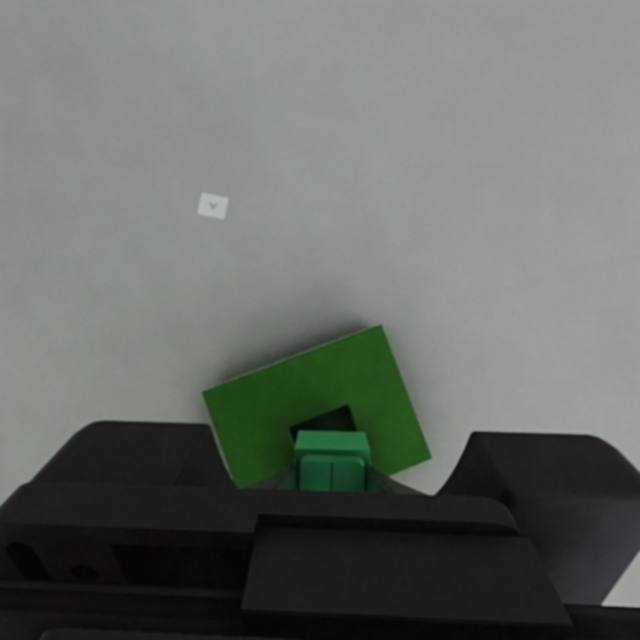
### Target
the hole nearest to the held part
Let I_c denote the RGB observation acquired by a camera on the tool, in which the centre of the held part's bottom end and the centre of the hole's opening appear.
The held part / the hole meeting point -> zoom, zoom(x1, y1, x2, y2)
zoom(260, 380, 430, 550)
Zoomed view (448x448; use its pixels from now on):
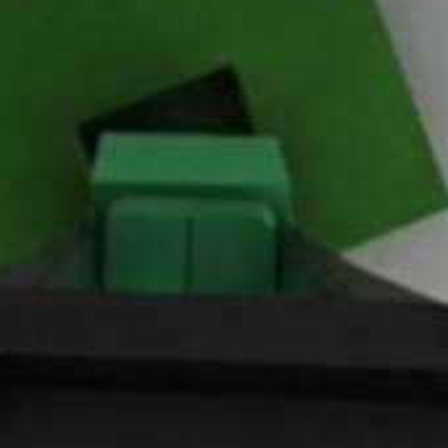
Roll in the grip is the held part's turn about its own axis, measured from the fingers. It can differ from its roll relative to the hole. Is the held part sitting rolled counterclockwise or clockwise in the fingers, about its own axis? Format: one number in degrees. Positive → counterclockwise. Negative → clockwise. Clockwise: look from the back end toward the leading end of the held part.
0
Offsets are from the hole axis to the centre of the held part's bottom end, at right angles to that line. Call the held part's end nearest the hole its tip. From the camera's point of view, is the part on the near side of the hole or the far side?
The far side.
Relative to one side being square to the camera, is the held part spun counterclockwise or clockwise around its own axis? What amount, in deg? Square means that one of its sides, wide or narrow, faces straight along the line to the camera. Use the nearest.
2 deg clockwise
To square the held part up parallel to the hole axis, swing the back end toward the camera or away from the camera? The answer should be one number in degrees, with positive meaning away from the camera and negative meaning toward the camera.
-6
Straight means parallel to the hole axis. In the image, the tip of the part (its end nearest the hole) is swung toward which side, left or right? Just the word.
right
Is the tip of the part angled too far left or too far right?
Too far right
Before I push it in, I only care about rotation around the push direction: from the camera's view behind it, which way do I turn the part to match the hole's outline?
Counterclockwise
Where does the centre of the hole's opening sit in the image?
(181, 179)
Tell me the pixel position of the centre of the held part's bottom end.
(187, 219)
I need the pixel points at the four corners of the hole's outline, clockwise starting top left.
(67, 128), (233, 63), (295, 230), (129, 298)
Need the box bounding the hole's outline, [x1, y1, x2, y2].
[67, 63, 295, 298]
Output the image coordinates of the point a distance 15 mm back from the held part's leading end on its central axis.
(188, 264)
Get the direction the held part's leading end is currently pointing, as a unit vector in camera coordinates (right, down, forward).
[0.03, -0.07, 1.00]
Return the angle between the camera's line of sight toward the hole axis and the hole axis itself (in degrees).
18
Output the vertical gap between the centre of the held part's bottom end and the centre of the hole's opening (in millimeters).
11.7
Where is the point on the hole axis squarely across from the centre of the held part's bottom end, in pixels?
(187, 199)
